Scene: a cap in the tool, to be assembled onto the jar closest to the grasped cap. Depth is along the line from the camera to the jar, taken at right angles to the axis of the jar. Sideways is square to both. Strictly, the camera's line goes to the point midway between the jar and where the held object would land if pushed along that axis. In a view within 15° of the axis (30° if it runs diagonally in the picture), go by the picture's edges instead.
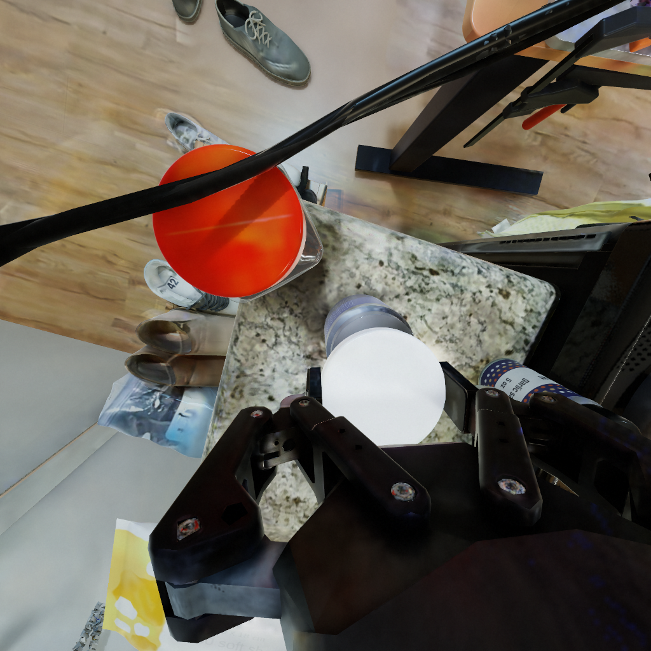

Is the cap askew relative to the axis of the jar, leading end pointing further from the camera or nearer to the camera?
Further
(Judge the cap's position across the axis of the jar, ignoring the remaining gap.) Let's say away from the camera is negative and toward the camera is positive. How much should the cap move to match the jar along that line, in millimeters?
+2.0 mm
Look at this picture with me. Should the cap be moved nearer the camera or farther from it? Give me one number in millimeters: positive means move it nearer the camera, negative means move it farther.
+2.0 mm
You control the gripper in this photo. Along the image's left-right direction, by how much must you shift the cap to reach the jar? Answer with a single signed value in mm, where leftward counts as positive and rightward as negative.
-6.1 mm
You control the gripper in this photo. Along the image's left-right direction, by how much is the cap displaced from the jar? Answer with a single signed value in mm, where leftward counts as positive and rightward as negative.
+6.1 mm
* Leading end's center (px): (379, 387)
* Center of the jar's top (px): (374, 356)
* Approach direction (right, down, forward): [-0.03, -0.23, 0.97]
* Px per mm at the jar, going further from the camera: 1.4
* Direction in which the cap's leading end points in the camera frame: [-0.01, -0.05, 1.00]
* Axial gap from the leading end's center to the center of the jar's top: 35.8 mm
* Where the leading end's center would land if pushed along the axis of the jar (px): (367, 363)
